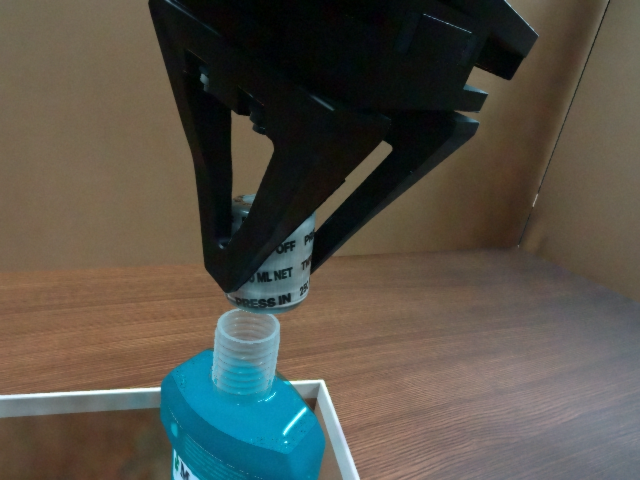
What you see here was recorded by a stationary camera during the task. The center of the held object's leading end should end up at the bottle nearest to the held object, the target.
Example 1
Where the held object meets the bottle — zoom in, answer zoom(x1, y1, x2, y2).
zoom(160, 220, 310, 370)
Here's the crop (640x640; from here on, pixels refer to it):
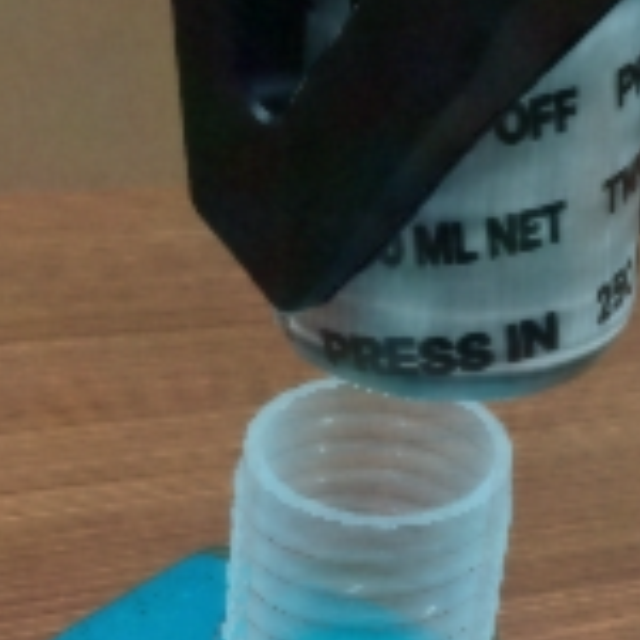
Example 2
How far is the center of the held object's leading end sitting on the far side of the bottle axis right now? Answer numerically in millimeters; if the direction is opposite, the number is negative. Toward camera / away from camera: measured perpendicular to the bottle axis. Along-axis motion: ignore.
+4.6
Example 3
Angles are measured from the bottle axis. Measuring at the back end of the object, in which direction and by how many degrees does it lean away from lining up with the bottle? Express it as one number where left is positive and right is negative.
+2°
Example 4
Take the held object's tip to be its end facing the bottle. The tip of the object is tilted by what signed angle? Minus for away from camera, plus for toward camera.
+3°
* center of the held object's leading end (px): [447, 320]
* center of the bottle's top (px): [381, 444]
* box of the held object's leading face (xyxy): [273, 248, 619, 409]
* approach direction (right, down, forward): [-0.16, 0.92, 0.35]
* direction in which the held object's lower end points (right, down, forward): [-0.12, 0.94, 0.31]
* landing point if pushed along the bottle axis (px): [435, 420]
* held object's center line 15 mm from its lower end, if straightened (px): [466, 169]
